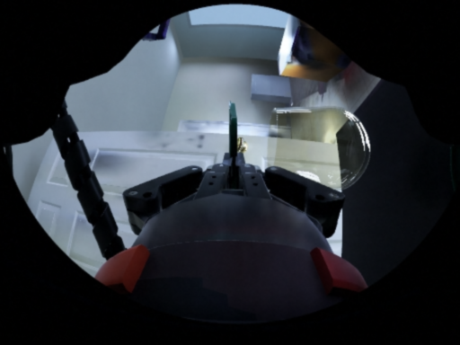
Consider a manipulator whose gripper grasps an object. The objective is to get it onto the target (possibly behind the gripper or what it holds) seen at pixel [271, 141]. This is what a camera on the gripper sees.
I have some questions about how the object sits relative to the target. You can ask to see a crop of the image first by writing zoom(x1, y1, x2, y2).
zoom(150, 100, 290, 240)
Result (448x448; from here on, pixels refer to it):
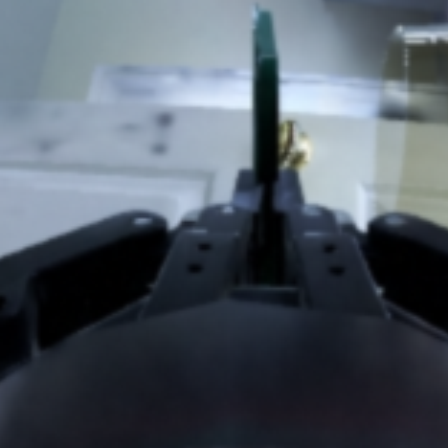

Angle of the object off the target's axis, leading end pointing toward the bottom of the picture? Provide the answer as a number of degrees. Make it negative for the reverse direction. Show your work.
Leading end at [272, 153]
10 mm back along its center line: [242, 153]
If it were straight, that would be at [243, 151]
The difference has a component of 2.0 px toward the bottom of the picture
At about 2.99 px/mm, that's 2.0 / 2.99 = 0.7 mm
Its tail end leans asin(0.7 / 10) = 4° that way, so its leading end points toward the top of the picture
Answer: -4

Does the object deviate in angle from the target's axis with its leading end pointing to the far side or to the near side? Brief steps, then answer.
If it were straight, the object would be seen about 92° from end-on
It's seen about 88° from end-on
Its tail end leans 92 - 88 = 4° to the near side, so its leading end points to the far side
Answer: Far side

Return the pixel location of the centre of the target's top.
[388, 133]

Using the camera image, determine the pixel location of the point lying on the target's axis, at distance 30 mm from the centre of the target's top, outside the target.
[296, 126]

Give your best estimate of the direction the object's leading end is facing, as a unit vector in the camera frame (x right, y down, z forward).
[1.00, -0.01, 0.01]

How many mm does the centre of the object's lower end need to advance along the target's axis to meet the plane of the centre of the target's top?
37.2 mm

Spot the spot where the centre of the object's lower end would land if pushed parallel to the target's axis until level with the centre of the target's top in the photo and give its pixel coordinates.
[383, 161]

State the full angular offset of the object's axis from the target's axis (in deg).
6°
